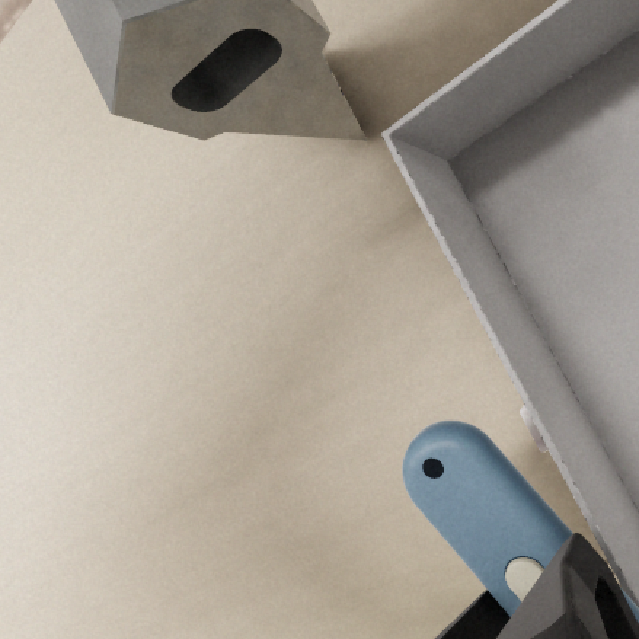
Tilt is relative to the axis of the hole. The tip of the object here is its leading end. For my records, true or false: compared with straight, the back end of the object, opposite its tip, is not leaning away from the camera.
False

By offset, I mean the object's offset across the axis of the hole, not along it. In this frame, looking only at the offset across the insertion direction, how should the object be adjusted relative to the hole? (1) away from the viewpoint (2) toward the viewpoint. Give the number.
2

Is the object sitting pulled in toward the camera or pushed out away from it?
Pushed out away from the camera, 13.6 mm.

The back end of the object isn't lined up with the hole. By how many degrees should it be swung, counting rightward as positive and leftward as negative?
-12°

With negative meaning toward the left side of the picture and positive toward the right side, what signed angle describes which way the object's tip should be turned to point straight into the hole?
+12°

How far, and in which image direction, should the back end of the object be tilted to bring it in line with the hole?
12° to the left
